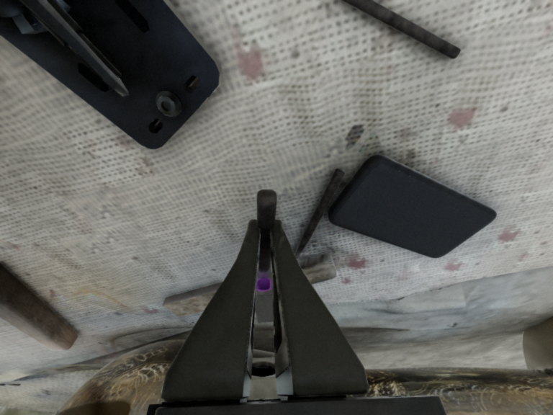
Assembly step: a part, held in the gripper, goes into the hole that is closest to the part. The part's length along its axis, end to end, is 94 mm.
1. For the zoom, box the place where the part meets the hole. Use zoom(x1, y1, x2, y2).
zoom(210, 220, 310, 320)
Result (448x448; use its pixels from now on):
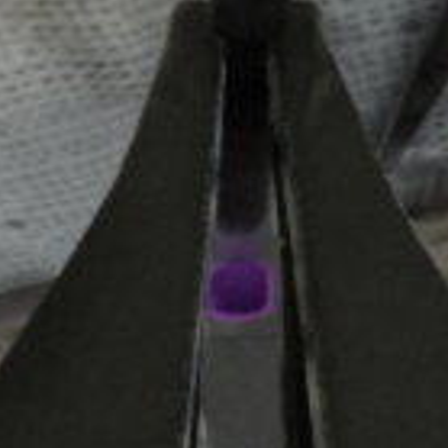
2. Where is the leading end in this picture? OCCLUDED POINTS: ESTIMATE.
(237, 258)
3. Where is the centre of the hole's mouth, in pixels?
(239, 288)
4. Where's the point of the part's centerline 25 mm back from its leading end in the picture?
(239, 195)
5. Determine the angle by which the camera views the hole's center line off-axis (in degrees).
32
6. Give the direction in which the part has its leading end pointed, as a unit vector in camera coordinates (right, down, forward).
[-0.06, 0.63, 0.77]
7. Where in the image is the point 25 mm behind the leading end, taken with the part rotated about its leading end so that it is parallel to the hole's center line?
(224, 166)
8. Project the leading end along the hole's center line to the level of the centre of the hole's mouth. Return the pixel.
(239, 274)
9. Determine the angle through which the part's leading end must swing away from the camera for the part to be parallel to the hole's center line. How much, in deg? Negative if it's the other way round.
-13
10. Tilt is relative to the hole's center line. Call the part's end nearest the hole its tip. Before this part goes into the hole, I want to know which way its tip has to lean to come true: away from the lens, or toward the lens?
Toward the lens
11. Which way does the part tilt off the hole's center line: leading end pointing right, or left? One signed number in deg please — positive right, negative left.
-4
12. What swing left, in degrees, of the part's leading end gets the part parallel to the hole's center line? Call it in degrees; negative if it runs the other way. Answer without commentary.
-4
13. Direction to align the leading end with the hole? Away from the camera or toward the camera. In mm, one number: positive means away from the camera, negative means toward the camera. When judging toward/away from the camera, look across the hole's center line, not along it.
-2.8
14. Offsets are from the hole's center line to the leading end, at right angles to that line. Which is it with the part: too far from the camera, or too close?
Too far from the camera, 2.8 mm.
